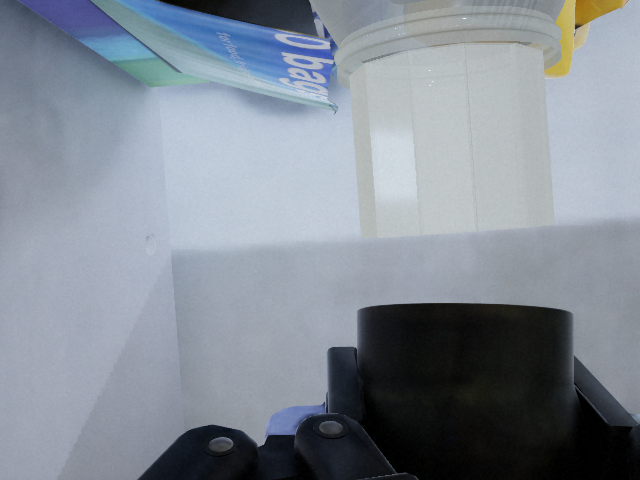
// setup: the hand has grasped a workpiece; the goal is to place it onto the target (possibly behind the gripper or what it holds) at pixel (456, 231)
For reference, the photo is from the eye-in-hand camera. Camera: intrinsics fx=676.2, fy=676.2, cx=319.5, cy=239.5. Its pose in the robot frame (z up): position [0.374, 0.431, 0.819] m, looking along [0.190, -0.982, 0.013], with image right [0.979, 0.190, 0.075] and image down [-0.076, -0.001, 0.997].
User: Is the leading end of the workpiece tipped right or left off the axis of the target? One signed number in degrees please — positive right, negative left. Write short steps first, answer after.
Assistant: Leading end at x=462, y=311
30 mm back along its center line: x=464, y=452
If it were straight, that would be at x=471, y=445
The difference has a component of 7.7 px left
At about 4.67 px/mm, that's 7.7 / 4.67 = 1.6 mm
Its back end leans asin(1.6 / 30) = 3° that way, so its leading end points right
Final answer: 3
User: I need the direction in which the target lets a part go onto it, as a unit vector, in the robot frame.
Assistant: [0.00, 0.00, -1.00]
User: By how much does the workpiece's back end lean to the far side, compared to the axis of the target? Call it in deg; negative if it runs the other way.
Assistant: -12
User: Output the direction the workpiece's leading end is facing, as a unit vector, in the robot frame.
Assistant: [0.13, -0.17, -0.98]
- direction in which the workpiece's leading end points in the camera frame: [0.02, -0.98, 0.18]
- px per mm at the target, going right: 4.6
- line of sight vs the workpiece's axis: 85°
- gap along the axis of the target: 17.9 mm
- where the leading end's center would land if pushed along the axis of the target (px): x=456, y=231
